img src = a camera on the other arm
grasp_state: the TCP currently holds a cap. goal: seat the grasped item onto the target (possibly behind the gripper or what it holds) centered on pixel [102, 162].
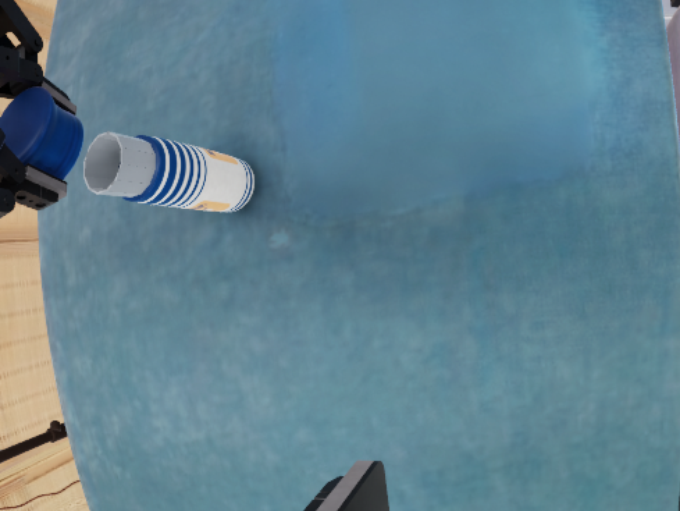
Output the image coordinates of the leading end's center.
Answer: [55, 151]
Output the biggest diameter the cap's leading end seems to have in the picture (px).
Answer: 81
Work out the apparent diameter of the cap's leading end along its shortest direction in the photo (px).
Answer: 44
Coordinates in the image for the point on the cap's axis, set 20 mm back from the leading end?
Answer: [35, 138]
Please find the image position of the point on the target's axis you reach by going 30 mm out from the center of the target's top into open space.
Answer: [69, 157]
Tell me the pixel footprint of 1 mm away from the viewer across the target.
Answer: 0.9
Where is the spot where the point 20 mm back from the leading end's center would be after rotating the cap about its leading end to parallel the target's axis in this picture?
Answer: [31, 147]
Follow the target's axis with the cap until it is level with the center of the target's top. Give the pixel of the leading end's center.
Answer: [100, 158]
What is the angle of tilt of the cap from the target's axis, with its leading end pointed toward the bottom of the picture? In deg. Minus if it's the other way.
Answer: 15.5
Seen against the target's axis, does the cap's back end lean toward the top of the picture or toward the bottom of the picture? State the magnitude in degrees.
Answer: 15.5° up
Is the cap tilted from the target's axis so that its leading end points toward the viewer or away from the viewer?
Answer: away
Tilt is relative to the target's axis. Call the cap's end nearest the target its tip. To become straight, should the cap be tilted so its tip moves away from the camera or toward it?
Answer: It should be tilted so its tip moves toward the camera.
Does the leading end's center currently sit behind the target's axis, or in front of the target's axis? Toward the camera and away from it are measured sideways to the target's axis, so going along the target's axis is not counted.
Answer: behind
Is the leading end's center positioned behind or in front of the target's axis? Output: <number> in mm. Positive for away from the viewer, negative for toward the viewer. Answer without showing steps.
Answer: 3
